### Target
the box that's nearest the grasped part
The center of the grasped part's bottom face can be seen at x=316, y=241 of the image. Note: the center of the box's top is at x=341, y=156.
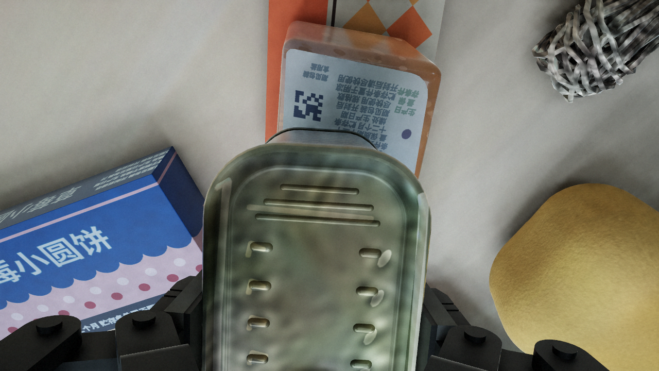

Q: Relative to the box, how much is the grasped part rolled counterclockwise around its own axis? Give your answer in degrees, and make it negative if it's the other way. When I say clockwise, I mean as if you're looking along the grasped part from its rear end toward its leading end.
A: 1
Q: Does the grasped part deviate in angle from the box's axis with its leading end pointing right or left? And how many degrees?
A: Left, 1 degree
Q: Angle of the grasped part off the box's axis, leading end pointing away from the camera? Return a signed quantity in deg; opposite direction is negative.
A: 17
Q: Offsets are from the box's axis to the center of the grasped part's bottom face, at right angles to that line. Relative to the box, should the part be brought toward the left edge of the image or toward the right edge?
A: It should be brought toward the right edge.
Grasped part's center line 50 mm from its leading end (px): x=313, y=290
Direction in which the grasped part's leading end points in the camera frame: [-0.01, -0.20, 0.98]
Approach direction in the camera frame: [0.01, -0.48, 0.88]
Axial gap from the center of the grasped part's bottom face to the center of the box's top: 85.0 mm
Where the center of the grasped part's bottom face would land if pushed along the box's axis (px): x=321, y=157
